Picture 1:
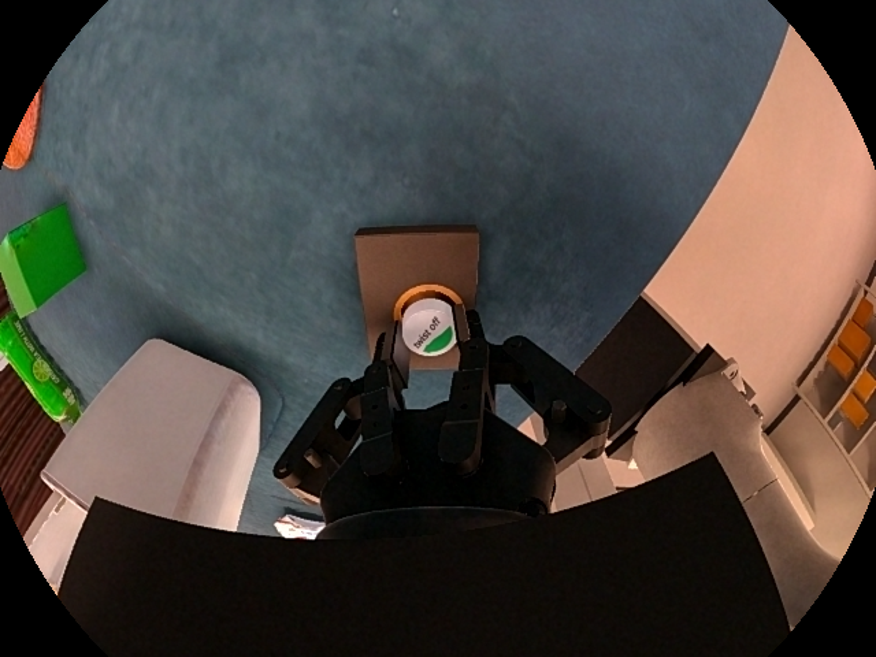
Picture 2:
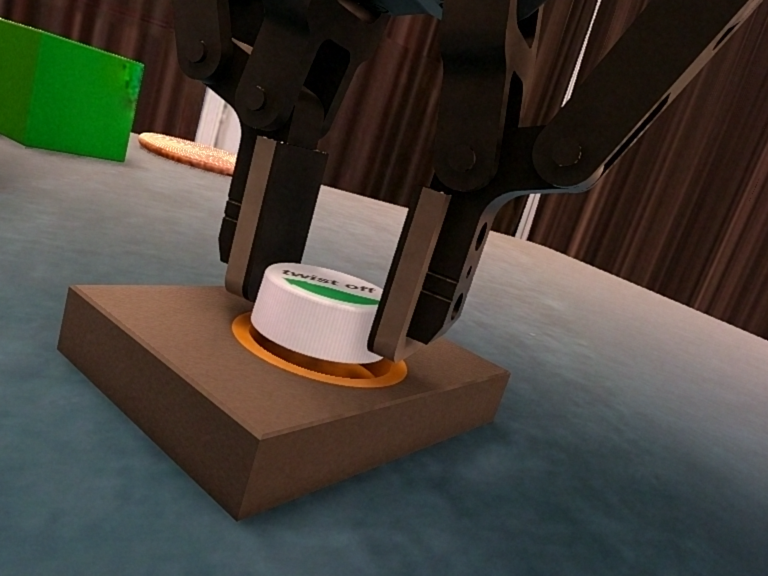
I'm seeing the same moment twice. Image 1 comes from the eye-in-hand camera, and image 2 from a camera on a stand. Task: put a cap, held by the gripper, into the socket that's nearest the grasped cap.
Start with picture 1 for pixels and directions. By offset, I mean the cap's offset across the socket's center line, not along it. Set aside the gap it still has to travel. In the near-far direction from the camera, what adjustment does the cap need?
Move it nearer the camera.
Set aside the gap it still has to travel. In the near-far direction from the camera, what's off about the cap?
It's too far from the camera.
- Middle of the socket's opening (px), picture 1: (429, 316)
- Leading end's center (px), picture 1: (430, 322)
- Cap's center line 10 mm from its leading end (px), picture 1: (430, 332)
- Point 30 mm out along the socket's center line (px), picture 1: (430, 346)
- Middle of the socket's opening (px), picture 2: (321, 344)
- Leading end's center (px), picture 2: (319, 333)
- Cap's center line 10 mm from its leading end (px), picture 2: (330, 294)
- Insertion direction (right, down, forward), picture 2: [-0.29, 0.93, 0.22]
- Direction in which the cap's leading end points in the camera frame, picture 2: [-0.28, 0.93, 0.22]
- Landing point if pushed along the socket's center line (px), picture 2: (316, 345)
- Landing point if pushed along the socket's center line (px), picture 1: (429, 319)
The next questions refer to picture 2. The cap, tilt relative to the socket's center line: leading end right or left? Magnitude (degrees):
Right, 1°
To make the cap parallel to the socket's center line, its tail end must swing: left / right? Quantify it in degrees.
Right, 1°
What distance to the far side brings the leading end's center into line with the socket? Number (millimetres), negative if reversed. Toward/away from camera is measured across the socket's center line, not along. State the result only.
2
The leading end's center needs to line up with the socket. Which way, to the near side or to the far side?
Far side
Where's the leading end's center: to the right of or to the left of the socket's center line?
Left
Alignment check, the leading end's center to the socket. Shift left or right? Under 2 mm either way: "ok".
ok
